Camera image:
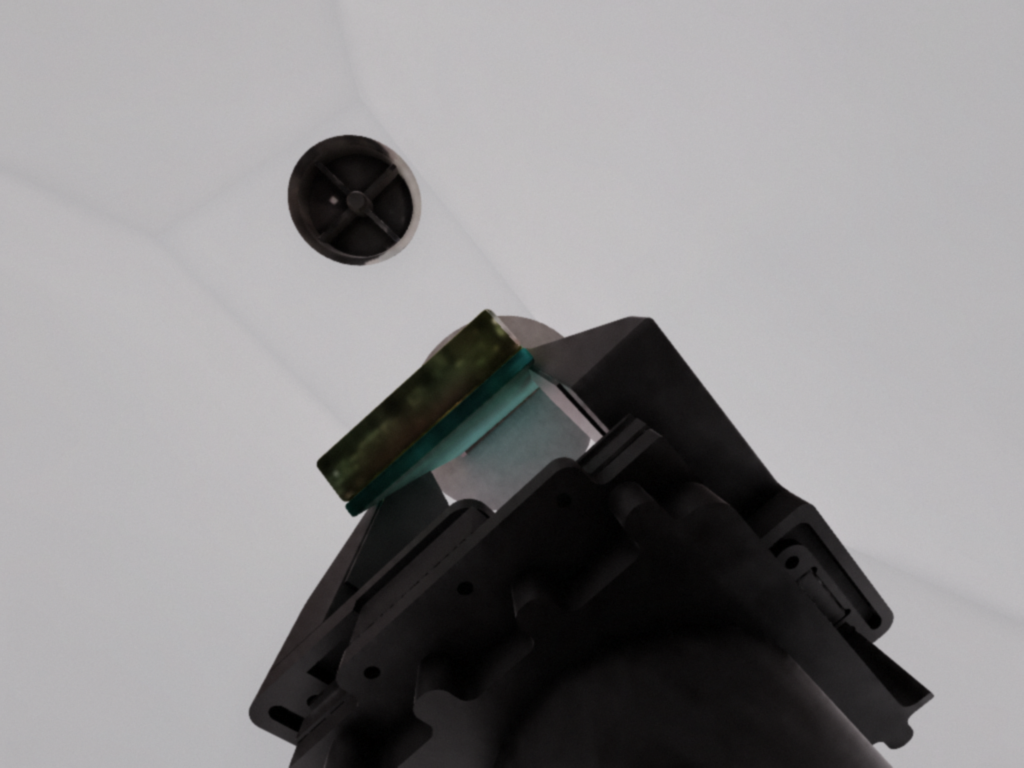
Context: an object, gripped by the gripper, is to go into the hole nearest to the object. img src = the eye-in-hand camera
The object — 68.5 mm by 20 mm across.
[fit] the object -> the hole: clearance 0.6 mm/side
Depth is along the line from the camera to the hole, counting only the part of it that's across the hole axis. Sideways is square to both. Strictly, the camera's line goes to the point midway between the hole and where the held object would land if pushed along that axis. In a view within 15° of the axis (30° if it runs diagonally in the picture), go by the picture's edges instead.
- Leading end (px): (492, 405)
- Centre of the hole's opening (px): (494, 406)
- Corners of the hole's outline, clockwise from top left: (443, 431), (525, 356), (548, 380), (462, 457)
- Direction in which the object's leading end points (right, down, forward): [0.13, 0.05, 0.99]
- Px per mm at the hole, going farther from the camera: 1.5
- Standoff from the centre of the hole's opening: 3.5 mm
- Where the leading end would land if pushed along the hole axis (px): (494, 406)
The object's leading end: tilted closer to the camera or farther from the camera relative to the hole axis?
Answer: Farther
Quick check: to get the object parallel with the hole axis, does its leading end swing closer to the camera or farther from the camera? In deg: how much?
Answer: Closer, 11.4 degrees
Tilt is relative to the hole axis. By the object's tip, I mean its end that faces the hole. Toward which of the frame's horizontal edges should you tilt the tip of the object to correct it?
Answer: Toward the bottom edge
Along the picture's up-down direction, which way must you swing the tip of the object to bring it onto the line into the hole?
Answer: Downward
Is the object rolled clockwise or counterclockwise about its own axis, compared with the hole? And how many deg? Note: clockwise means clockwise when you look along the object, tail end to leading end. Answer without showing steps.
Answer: Clockwise, 1.1 degrees
